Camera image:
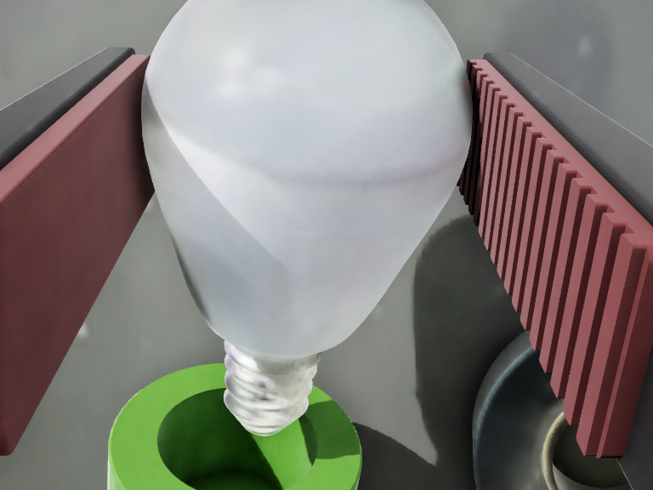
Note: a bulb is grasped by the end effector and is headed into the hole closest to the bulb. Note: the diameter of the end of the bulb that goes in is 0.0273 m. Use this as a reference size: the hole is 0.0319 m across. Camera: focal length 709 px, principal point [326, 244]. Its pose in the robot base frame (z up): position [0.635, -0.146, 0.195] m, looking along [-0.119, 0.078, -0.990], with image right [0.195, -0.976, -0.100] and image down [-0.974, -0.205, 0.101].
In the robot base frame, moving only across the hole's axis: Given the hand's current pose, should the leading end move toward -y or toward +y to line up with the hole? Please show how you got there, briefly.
Move to the right ≈ -4.3 mm, along [0.06, -0.99, -0.16]
Move further from the camera ≈ 0.2 mm, along [0.33, 0.17, -0.93]
y: -4.3 × -0.99 + 0.2 × 0.17 = 4.3 mm
Answer: +y
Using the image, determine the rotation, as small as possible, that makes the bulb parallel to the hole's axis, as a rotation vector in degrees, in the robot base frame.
[0, -5, -1]
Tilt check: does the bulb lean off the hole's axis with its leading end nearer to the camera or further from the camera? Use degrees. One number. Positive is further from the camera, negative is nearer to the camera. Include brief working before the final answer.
Leading end at [262, 427]
50 mm back along its center line: [295, 187]
If it were straight, that would be at [295, 196]
The difference has a component of 9.5 px further from the camera
At about 2.27 px/mm, that's 9.5 / 2.27 = 4.2 mm
Its rear end leans asin(4.2 / 50) = 5° that way, so its leading end points nearer to the camera
Answer: -5
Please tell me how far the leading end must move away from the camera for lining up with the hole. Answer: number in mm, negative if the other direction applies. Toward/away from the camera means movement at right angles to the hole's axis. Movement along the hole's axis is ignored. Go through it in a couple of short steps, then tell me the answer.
Leading end at [262, 427], hole at [239, 437]
Gap along the axis ≈ 3.4 mm
Pushed straight in, it lands at [260, 440]
Its miss has a component of 0.7 px nearer to the camera
Scale that way ≈ 3.51 px/mm
Offset = 0.7 / 3.51 = 0.2 mm
Answer: +0.2
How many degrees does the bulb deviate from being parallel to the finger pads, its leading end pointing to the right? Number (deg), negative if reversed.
-8
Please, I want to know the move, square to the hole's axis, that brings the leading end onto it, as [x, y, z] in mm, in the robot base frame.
[-0.2, 4.2, 0.5]
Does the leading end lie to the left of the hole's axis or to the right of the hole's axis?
right
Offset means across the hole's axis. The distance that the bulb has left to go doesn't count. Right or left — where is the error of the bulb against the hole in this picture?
Right
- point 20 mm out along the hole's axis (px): [249, 356]
